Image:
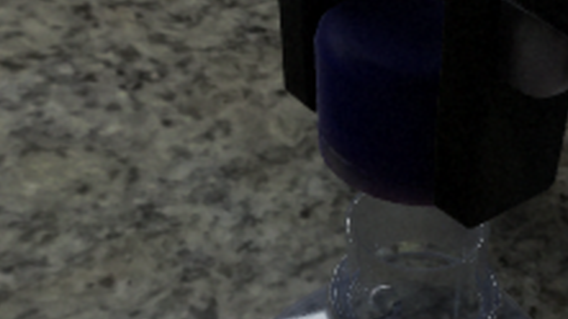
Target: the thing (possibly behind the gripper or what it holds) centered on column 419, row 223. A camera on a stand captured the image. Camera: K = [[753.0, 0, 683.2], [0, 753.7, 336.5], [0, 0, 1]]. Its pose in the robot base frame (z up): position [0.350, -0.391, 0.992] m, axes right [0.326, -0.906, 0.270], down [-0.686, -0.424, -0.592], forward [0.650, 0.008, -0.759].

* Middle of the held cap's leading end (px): (417, 150)
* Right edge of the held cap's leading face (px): (508, 160)
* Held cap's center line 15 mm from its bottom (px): (421, 71)
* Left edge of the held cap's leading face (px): (318, 140)
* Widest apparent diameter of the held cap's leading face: 191 px
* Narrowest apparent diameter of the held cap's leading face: 105 px
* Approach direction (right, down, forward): [-0.27, 0.59, 0.76]
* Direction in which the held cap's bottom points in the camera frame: [-0.28, 0.67, 0.69]
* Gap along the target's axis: 13 mm
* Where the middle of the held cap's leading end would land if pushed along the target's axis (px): (417, 206)
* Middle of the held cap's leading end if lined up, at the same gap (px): (419, 167)
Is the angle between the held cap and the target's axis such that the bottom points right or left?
Left
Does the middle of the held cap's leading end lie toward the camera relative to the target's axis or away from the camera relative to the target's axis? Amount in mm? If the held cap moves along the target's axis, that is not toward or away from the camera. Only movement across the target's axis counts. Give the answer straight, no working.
4 mm away
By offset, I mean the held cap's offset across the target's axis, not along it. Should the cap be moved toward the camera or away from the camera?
toward the camera
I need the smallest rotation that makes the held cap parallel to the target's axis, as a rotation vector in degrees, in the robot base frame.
[1, -6, 0]
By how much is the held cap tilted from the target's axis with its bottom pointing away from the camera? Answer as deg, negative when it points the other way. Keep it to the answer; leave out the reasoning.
-5.6
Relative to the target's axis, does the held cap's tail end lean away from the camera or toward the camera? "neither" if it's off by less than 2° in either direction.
Away
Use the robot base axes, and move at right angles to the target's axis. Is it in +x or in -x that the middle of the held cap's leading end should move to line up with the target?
-x
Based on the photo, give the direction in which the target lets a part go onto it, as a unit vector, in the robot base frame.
[0.00, 0.00, -1.00]
